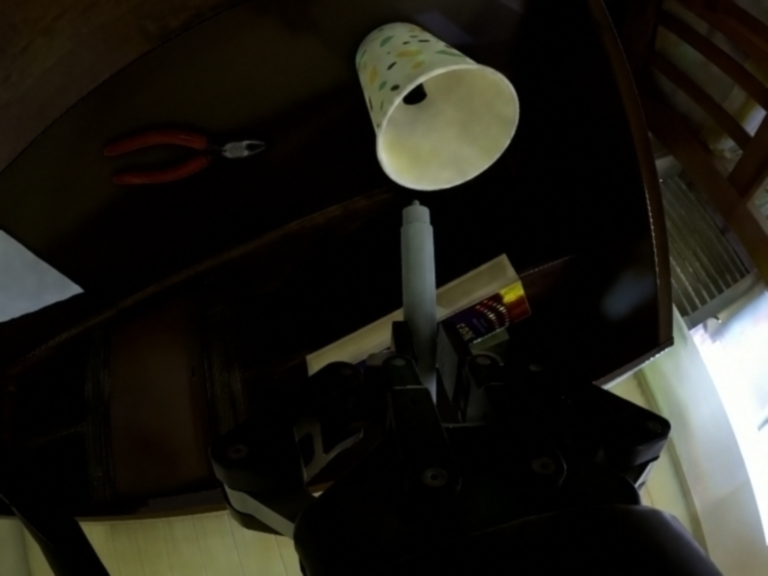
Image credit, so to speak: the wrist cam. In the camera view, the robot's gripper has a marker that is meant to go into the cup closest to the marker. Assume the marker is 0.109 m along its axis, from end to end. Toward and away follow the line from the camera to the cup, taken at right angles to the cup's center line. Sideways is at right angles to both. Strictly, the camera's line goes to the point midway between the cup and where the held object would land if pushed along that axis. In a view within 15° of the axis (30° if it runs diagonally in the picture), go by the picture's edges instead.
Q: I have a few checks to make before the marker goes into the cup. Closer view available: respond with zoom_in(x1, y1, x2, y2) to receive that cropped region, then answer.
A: zoom_in(180, 0, 620, 440)
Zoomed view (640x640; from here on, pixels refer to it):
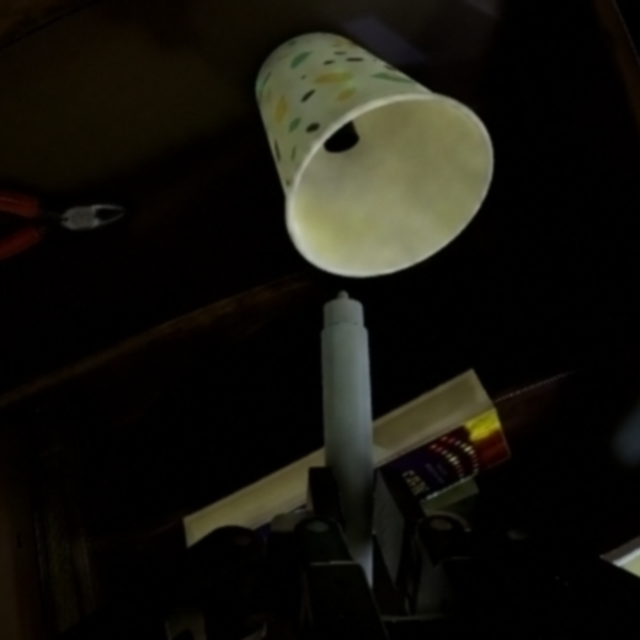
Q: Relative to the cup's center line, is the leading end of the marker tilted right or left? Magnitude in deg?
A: 21° right
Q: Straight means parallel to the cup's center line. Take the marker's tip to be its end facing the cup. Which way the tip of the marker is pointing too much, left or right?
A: It points too much to the right.
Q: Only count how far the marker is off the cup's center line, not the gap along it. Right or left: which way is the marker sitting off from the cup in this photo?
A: left
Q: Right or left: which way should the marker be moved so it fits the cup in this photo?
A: right
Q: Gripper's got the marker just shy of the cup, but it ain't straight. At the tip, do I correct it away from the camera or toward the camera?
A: Away
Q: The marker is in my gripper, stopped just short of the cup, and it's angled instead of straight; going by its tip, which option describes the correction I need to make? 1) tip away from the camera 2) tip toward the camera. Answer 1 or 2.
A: 1
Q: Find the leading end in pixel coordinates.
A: [342, 291]
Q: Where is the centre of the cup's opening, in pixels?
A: [396, 194]
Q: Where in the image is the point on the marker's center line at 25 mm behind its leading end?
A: [344, 356]
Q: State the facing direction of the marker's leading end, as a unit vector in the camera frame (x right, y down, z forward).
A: [0.00, -0.96, 0.27]
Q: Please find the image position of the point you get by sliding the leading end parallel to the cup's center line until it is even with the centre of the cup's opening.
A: [315, 238]
